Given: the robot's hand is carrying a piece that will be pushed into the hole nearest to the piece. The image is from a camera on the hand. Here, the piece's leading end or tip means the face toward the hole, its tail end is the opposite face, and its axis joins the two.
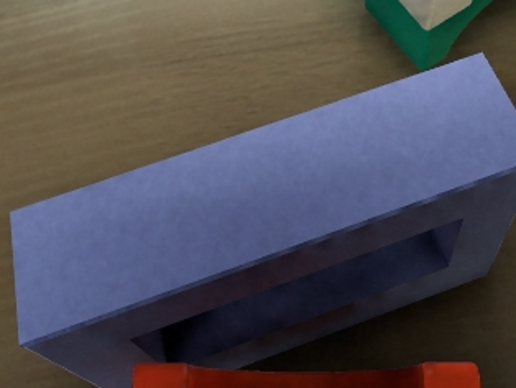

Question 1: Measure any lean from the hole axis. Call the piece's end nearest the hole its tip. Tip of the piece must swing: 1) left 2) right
1
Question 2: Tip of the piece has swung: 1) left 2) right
2
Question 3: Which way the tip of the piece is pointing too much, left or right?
It points too much to the right.
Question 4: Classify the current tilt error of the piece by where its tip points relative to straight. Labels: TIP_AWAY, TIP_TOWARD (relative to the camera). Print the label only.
TIP_TOWARD
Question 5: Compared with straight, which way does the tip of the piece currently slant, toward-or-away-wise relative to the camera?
Toward the camera
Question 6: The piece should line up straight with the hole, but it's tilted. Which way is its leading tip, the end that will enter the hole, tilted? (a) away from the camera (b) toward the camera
b
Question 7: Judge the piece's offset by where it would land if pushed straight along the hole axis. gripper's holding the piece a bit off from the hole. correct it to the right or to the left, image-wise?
to the right
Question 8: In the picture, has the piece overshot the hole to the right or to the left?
It has overshot to the left.
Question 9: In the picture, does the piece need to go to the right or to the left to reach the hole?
It needs to go to the right.
